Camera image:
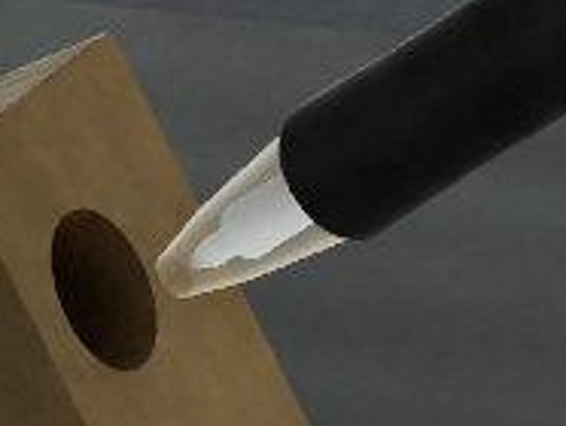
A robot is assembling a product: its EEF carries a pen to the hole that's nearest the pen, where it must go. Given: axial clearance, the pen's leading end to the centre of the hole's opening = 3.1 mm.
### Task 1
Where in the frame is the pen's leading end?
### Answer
(173, 276)
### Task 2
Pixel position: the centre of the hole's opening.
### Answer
(104, 289)
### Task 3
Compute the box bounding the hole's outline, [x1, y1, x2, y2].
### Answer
[51, 208, 157, 372]
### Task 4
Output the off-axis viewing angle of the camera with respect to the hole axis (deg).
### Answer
58°
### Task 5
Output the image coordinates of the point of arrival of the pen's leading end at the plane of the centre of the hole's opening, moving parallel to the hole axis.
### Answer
(141, 289)
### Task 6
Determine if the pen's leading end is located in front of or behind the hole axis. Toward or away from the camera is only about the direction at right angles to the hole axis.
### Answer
behind
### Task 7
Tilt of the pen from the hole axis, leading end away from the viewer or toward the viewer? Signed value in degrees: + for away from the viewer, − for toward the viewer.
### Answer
5
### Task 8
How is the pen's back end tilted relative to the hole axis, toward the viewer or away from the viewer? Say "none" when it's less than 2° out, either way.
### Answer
toward
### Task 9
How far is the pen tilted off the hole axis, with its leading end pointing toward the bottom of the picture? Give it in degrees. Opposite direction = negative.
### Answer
9
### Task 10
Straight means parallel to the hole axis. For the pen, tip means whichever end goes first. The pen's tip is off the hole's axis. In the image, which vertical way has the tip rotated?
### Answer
Down
